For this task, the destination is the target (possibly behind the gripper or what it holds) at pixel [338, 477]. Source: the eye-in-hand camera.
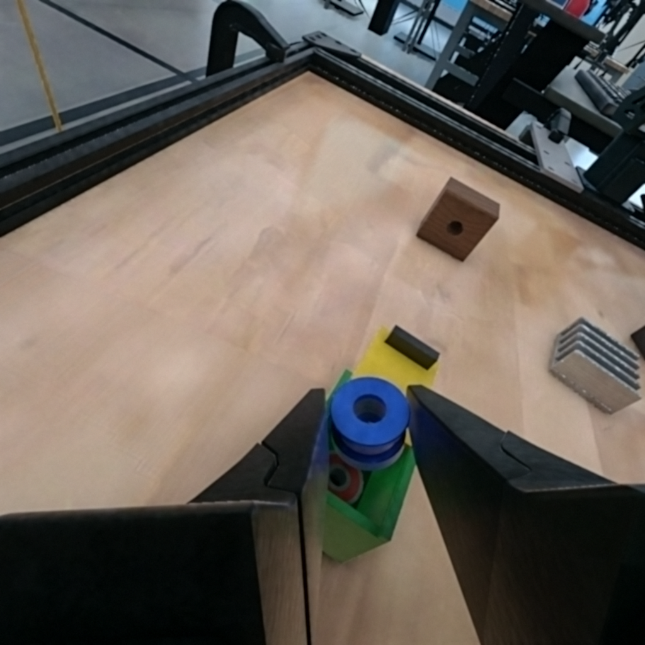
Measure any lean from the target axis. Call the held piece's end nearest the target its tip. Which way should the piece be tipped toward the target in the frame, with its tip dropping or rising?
rising
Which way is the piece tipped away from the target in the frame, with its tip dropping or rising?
dropping
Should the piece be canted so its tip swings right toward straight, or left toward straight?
Left
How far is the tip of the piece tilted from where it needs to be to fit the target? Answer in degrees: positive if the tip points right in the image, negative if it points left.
+23.0°
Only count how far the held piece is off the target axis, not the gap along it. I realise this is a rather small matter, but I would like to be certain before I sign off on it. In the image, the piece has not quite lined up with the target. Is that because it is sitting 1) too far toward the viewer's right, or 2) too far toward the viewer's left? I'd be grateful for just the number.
2
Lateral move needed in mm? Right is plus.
4.1 mm
